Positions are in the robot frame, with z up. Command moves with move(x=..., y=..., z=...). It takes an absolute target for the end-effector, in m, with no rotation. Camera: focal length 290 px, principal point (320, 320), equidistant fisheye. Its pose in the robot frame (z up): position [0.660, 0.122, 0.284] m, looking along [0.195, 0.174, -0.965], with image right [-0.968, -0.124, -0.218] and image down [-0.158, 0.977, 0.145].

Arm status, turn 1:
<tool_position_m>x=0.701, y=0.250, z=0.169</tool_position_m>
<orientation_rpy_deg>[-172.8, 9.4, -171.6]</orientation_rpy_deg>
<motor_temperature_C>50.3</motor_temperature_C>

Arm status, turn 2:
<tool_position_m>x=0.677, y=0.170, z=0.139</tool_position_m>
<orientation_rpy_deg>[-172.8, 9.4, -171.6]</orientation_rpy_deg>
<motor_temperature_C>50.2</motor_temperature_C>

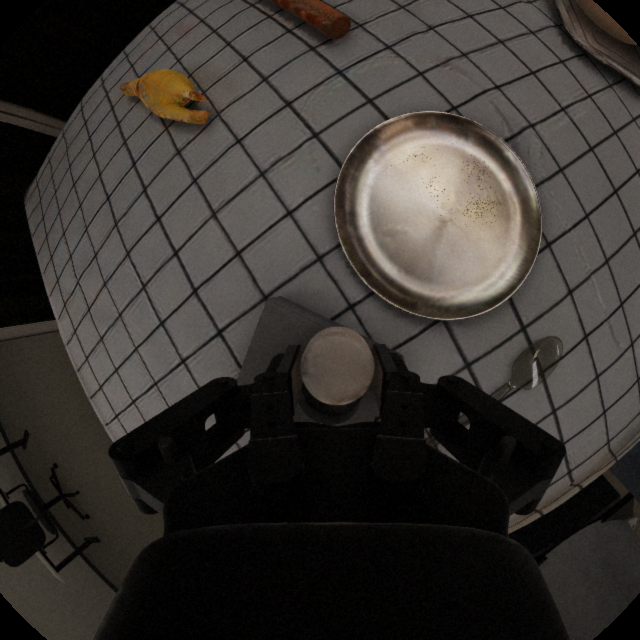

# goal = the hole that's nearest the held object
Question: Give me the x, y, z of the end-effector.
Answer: x=0.677, y=0.170, z=0.139
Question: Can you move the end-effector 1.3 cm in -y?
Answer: move(x=0.677, y=0.157, z=0.139)
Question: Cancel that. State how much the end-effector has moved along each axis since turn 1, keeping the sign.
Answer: x=-0.024, y=-0.080, z=-0.030
